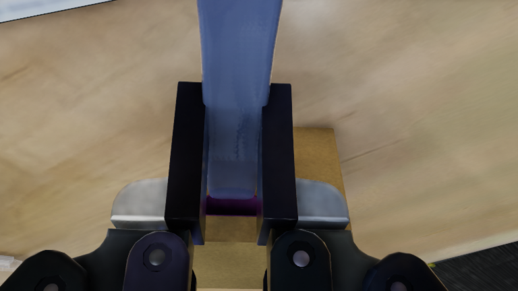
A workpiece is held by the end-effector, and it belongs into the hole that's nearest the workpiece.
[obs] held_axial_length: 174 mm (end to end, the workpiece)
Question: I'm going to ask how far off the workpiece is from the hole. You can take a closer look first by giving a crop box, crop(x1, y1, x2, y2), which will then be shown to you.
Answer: crop(100, 40, 320, 260)
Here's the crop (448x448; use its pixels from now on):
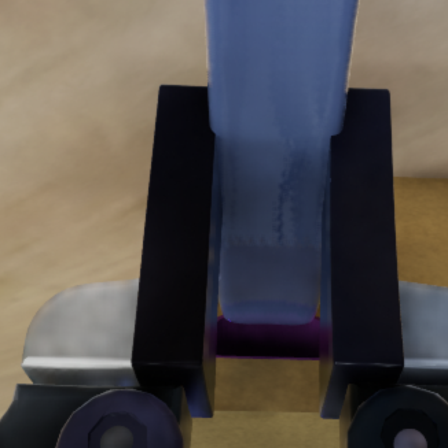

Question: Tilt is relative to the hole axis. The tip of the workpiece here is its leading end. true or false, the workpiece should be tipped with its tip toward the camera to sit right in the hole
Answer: true

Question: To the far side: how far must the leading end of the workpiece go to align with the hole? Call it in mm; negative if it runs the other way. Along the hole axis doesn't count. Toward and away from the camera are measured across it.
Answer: -1.5

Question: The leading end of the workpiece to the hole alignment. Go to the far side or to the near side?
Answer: Near side

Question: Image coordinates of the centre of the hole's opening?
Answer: (270, 333)

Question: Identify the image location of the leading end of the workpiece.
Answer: (268, 319)

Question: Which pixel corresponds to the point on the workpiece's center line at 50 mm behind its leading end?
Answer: (272, 196)

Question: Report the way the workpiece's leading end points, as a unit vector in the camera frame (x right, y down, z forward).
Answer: [-0.07, 0.46, 0.88]

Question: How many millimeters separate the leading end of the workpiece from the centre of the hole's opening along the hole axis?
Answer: 2.6 mm

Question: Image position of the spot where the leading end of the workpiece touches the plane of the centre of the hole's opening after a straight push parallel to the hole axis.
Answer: (268, 326)

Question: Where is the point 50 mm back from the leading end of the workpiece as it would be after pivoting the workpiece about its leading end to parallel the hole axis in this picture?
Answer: (274, 132)

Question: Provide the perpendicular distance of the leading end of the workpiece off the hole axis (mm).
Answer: 1.6 mm
